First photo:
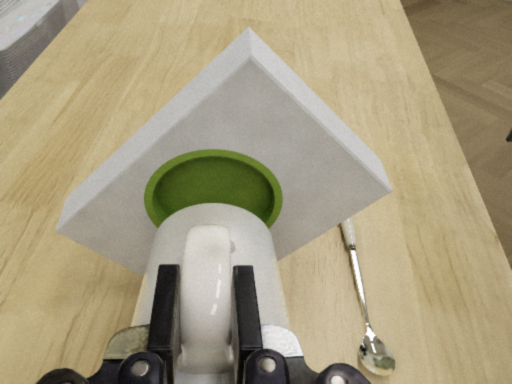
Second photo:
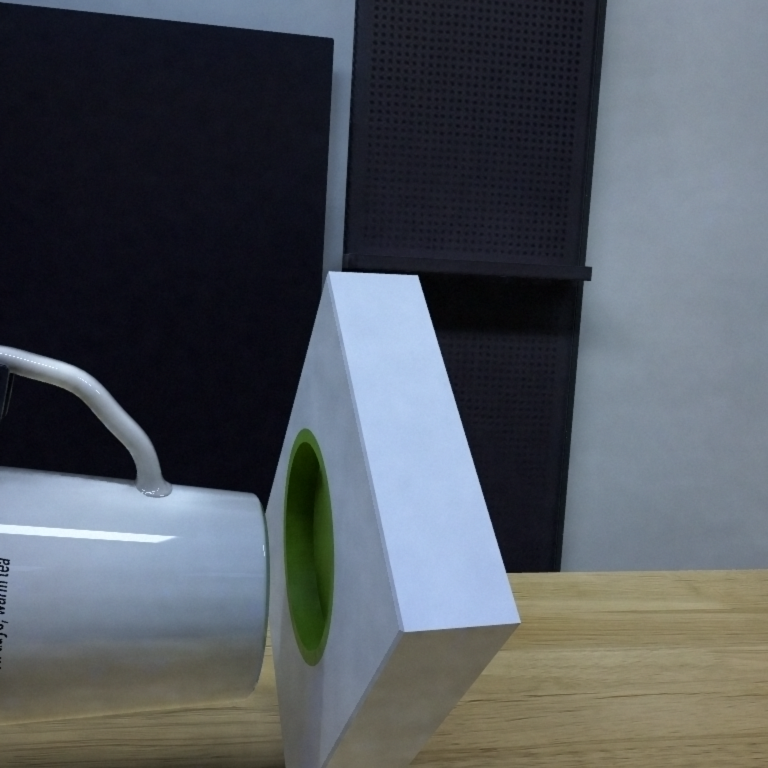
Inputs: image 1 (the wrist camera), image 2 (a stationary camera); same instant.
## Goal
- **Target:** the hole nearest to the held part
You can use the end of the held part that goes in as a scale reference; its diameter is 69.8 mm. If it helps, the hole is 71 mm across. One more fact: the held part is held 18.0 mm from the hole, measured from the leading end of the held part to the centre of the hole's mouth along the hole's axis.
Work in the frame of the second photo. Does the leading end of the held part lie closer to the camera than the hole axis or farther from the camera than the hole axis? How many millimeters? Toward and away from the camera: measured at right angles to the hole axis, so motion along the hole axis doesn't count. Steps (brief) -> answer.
The second photo: leading end at [252, 594], hole at [305, 544]
The first photo: leading end at [213, 245], hole at [214, 203]
Let g be the gap along the axis, d the offset away from the second photo's camera, and s the offset downward in the second photo
s ≈ 15.6 mm
In the second photo it looks 18.7 mm out along the axis: 0.98 g + 0.21 d - 0.01 s = 18.7
In the first photo it looks 0.2 mm across the axis (right is positive): -0.94 d + 0.33 s = 0.2
Solving: g = 18.1 mm, d = 5.3 mm
=> 5.3 mm farther
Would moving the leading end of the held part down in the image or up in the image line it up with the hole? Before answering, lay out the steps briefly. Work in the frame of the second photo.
Leading end at [252, 594], hole at [305, 544]
Gap along the axis ≈ 18.0 mm
Pushed straight in, it lands at [304, 590]
Its miss has a component of 45.9 px down in the image
Scale that way ≈ 2.95 px/mm
Offset = 45.9 / 2.95 = 15.6 mm
=> up
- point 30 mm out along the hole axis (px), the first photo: [213, 242]
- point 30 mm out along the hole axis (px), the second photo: [217, 549]
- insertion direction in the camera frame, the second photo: [0.95, 0.01, 0.30]
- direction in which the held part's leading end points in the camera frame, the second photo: [0.95, 0.08, 0.30]
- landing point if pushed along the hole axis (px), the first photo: [214, 222]
